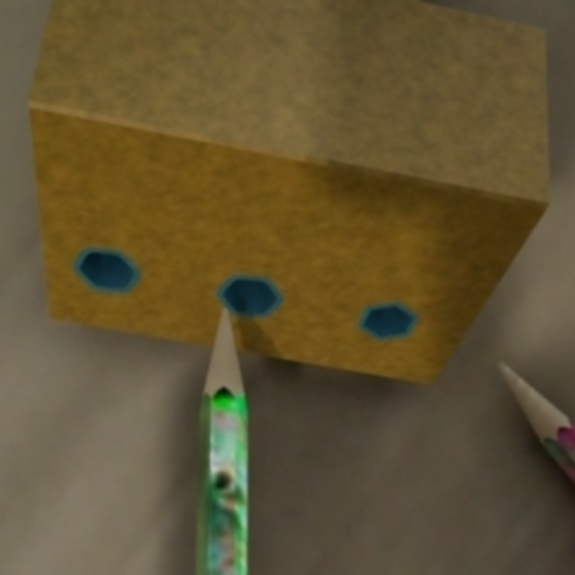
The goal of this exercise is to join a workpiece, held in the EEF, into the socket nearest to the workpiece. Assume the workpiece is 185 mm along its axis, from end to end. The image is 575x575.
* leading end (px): (225, 309)
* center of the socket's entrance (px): (250, 296)
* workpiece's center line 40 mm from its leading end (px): (222, 521)
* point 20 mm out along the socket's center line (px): (238, 394)
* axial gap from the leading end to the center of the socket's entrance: 6.4 mm
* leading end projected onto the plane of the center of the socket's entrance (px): (229, 279)

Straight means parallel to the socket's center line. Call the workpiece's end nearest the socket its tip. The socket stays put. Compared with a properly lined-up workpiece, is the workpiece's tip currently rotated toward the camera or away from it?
The tip is rotated 3° away from the camera.

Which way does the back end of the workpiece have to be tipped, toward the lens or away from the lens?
Away from the lens

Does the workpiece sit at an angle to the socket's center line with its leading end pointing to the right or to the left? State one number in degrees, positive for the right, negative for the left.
-5

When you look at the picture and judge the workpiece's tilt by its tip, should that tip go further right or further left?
The tip should go further right.

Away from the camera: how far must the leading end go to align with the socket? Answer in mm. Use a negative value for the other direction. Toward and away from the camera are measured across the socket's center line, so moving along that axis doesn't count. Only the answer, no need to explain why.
4.0

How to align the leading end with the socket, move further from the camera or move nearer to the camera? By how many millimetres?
further, 4.0 mm
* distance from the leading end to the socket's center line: 5.6 mm
